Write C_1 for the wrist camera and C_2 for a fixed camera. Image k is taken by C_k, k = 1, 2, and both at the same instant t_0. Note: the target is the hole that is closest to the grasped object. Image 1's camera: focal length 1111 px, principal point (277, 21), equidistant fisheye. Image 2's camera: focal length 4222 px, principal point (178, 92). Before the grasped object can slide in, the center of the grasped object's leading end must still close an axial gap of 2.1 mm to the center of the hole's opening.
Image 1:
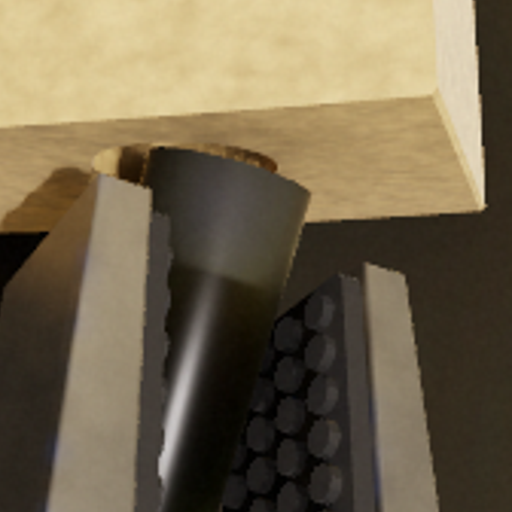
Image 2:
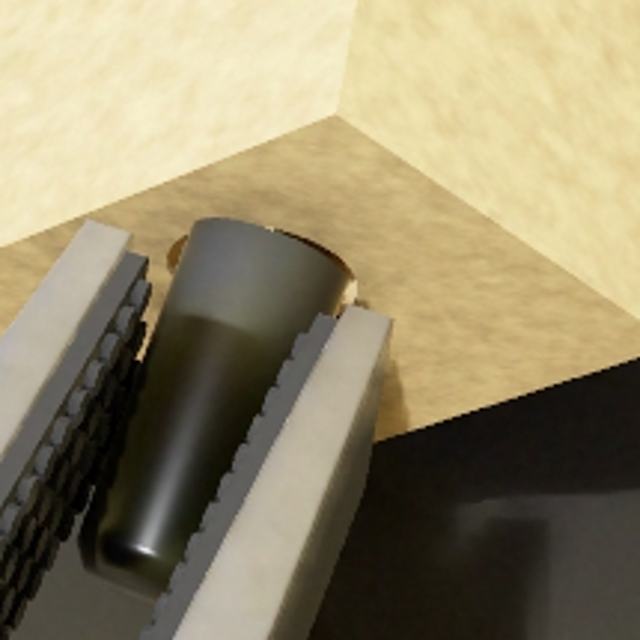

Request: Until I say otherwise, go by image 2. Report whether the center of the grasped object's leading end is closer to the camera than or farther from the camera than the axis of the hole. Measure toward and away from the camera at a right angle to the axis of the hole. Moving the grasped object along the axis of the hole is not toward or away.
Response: closer

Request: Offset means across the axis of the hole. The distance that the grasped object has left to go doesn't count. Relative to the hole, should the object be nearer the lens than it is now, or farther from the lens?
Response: Farther

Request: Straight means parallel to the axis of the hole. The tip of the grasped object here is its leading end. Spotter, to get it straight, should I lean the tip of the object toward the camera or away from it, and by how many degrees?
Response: Away from the camera, 12°

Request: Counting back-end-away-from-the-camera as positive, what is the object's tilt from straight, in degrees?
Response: 12 degrees

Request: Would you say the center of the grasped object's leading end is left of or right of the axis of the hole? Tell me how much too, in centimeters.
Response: right, 0.03 cm

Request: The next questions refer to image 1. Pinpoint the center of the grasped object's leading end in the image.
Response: (230, 173)

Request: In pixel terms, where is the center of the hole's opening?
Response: (184, 166)

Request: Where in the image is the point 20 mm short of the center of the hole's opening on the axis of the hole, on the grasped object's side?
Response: (180, 373)

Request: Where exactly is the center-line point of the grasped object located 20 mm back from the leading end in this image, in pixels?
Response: (170, 386)

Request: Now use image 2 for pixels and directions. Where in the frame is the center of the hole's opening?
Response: (262, 275)

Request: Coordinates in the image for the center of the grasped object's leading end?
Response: (269, 256)

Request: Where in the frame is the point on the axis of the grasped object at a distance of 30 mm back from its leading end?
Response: (154, 554)

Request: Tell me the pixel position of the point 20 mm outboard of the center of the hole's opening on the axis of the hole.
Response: (226, 463)

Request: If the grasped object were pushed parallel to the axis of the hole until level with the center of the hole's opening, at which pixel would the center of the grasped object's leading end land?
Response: (273, 236)

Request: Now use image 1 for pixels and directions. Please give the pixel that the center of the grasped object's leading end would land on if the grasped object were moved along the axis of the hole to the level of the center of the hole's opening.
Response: (230, 151)
